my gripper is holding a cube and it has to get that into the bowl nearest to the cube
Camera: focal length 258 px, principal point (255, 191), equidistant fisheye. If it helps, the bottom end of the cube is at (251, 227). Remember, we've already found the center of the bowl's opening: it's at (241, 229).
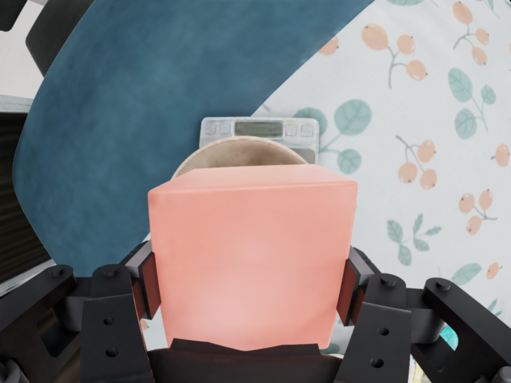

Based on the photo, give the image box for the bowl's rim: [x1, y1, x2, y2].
[164, 140, 330, 302]

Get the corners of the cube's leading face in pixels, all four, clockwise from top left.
(192, 160), (315, 164), (304, 283), (196, 279)

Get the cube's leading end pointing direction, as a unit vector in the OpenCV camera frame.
[0.00, -0.19, 0.98]

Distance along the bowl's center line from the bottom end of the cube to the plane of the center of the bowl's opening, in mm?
7.6 mm

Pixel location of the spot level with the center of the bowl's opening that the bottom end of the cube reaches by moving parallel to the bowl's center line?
(254, 223)

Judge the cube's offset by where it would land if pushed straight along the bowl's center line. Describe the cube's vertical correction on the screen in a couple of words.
Move it down

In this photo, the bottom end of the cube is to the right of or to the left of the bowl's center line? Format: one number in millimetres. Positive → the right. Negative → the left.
+8.2

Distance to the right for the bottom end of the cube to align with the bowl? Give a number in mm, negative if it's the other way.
-8.2
